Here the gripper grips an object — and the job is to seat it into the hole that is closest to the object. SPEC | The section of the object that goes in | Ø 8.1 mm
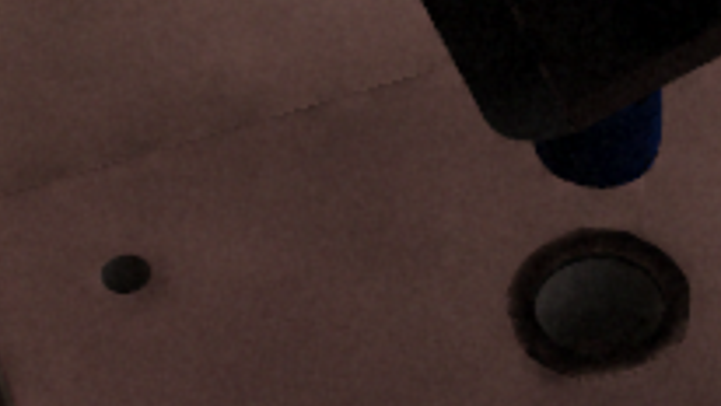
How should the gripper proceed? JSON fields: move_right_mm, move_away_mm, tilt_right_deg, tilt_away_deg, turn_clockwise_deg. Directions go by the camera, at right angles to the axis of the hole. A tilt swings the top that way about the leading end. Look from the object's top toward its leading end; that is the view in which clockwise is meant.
{"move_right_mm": 0.1, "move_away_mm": -0.4, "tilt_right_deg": 0, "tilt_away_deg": 0, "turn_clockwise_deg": 0}
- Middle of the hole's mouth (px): [599, 303]
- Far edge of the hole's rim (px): [599, 252]
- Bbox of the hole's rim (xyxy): [534, 252, 663, 354]
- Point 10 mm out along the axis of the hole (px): [598, 209]
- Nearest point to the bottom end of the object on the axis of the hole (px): [598, 149]
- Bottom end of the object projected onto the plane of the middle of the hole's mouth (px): [598, 298]
